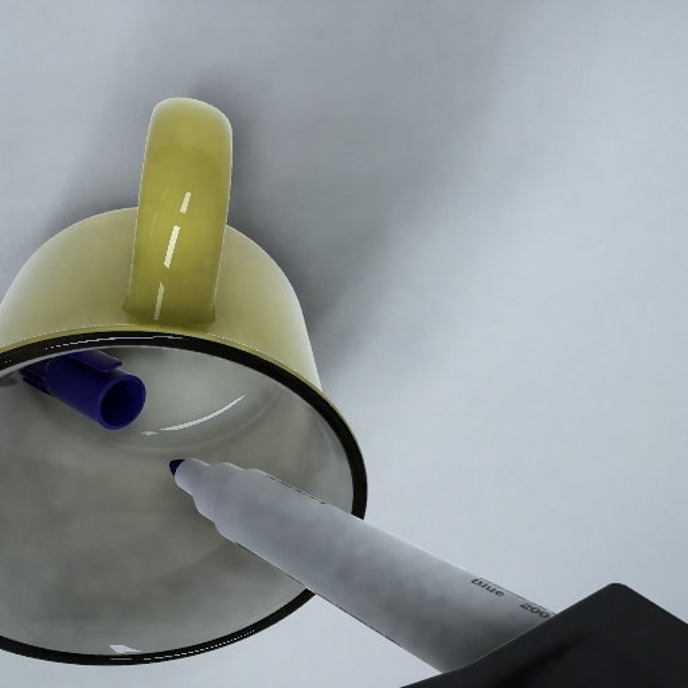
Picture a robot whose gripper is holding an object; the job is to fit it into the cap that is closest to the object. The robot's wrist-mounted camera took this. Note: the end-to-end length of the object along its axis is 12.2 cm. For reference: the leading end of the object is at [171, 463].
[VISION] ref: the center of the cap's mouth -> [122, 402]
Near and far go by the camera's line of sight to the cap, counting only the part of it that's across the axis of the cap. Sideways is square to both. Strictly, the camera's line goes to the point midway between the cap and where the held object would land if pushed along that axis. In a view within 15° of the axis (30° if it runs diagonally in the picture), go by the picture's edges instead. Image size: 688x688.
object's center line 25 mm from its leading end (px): [233, 497]
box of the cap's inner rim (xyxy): [100, 379, 142, 425]
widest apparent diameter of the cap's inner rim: 51 px
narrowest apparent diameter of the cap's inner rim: 36 px
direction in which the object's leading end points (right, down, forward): [-0.73, -0.16, 0.66]
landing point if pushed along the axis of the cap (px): [106, 426]
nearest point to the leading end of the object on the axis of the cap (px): [187, 437]
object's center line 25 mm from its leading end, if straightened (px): [246, 507]

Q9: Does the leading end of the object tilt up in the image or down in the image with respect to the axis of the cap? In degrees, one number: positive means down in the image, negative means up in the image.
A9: 1

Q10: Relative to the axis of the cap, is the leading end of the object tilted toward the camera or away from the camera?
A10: away

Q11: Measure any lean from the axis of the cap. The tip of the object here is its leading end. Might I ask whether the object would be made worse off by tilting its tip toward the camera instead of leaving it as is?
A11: No
